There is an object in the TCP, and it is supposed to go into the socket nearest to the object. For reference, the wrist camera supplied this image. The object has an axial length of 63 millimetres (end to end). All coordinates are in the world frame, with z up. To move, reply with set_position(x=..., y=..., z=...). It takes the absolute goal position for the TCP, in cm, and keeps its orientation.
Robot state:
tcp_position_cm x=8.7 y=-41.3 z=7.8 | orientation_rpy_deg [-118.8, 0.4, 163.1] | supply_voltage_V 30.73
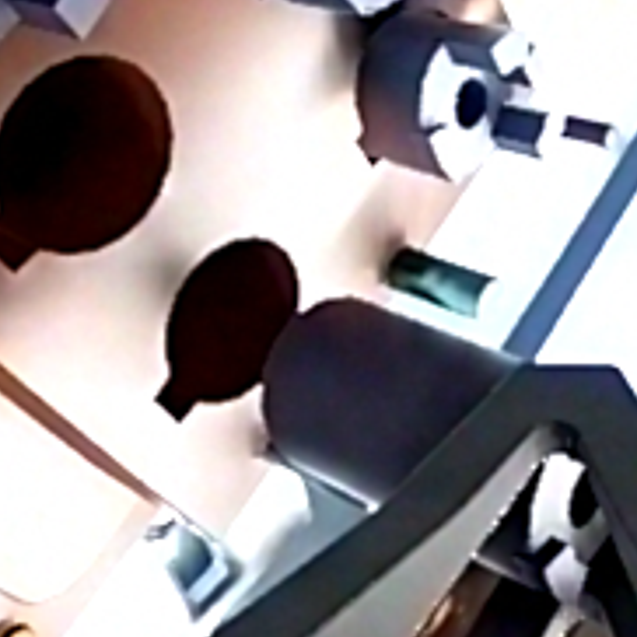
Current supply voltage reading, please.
30.73 V
